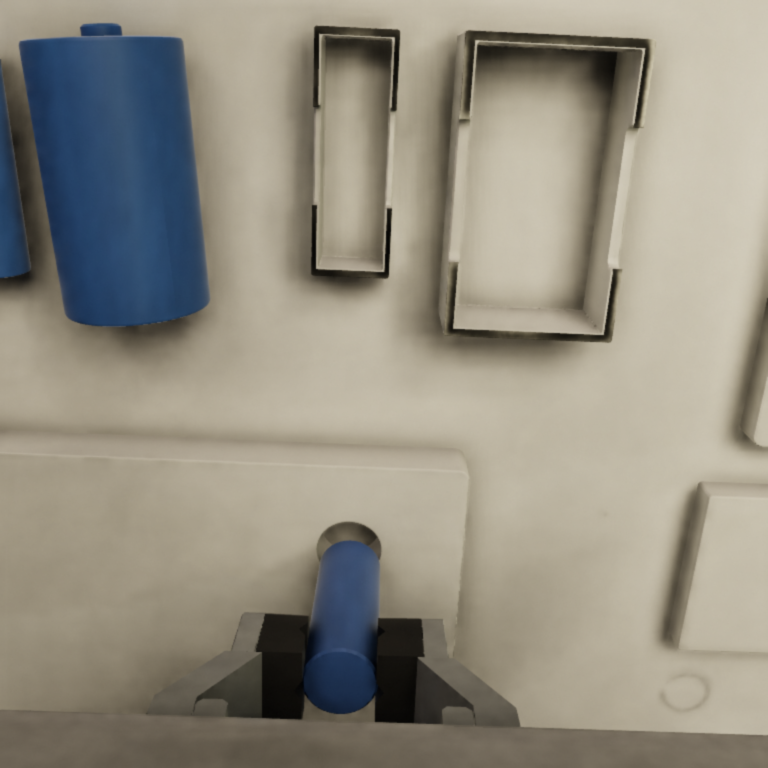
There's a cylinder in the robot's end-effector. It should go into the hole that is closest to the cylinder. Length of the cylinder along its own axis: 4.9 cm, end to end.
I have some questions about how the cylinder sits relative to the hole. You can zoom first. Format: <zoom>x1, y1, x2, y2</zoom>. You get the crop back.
<zoom>190, 460, 470, 740</zoom>
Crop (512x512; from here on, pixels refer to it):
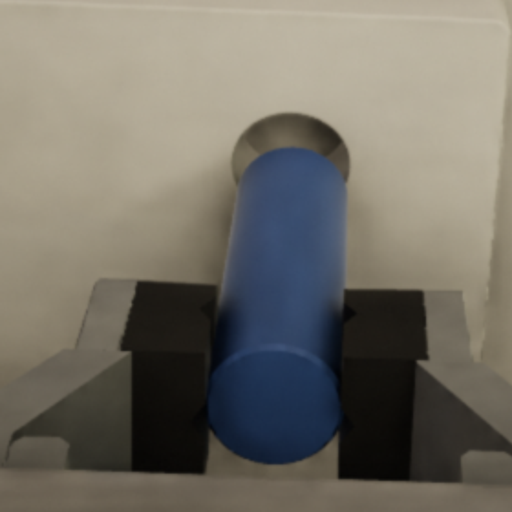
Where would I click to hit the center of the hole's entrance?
(290, 165)
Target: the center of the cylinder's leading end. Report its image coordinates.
(292, 195)
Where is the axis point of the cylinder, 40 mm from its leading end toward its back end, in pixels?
(278, 360)
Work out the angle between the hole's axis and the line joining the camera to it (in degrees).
32°
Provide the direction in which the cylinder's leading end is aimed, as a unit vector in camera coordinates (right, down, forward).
[0.00, -0.28, 0.96]
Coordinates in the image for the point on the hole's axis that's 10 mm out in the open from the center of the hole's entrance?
(287, 205)
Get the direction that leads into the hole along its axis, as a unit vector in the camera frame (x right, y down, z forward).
[0.00, -0.36, 0.93]
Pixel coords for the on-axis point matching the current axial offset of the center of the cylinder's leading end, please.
(289, 179)
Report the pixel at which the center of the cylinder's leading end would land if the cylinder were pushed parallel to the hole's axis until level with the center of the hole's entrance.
(293, 182)
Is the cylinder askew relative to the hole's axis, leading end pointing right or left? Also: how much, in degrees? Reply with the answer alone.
right, 1°
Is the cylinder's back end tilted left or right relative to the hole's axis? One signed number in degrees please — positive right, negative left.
-1
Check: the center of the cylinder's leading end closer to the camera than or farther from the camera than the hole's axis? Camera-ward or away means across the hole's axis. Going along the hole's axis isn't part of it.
farther
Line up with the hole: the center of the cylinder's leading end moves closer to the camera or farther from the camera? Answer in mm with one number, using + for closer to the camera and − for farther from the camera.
+2.7
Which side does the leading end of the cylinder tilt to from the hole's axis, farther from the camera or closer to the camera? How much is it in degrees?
farther, 5°
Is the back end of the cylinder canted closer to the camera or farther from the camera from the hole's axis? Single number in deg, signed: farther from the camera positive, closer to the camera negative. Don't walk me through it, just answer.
-5
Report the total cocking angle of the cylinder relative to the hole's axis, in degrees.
5°
